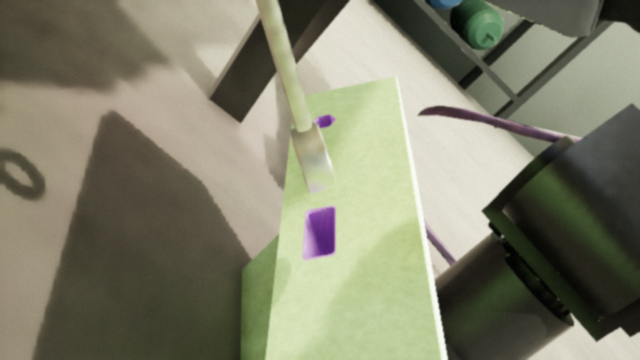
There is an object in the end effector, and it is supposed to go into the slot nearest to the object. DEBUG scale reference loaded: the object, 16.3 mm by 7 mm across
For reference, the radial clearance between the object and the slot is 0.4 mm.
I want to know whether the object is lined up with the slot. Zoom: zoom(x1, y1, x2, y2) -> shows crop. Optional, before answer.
zoom(140, 0, 480, 340)
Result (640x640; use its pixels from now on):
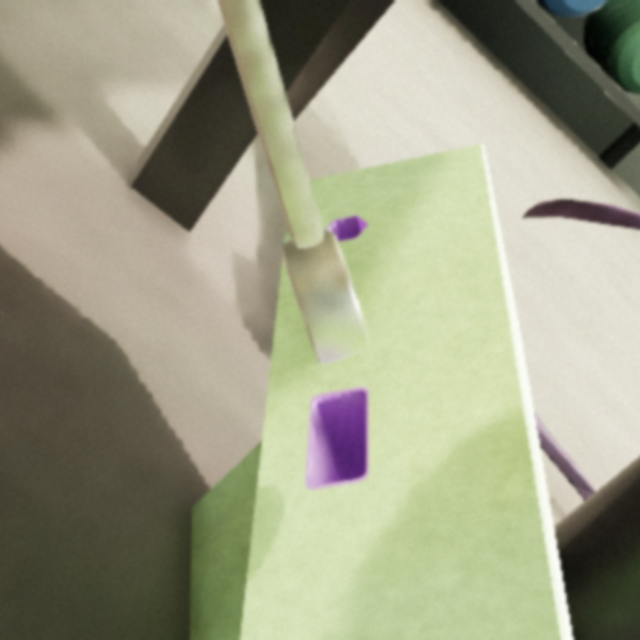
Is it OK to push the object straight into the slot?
No. Tilt the object's back end 2 deg further from the camera, pivoting on its leading end. Twist it 14 deg clockwise, as seen from its back end. Shift the object 3.9 mm to the left and 5.4 mm nearer to the camera. Then guide it straight in.
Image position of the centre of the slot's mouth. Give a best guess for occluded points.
(338, 435)
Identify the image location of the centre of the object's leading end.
(339, 345)
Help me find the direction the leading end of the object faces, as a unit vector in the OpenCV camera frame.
[0.22, 0.75, 0.62]
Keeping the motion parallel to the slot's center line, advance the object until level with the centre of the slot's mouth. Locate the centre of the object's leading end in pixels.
(357, 401)
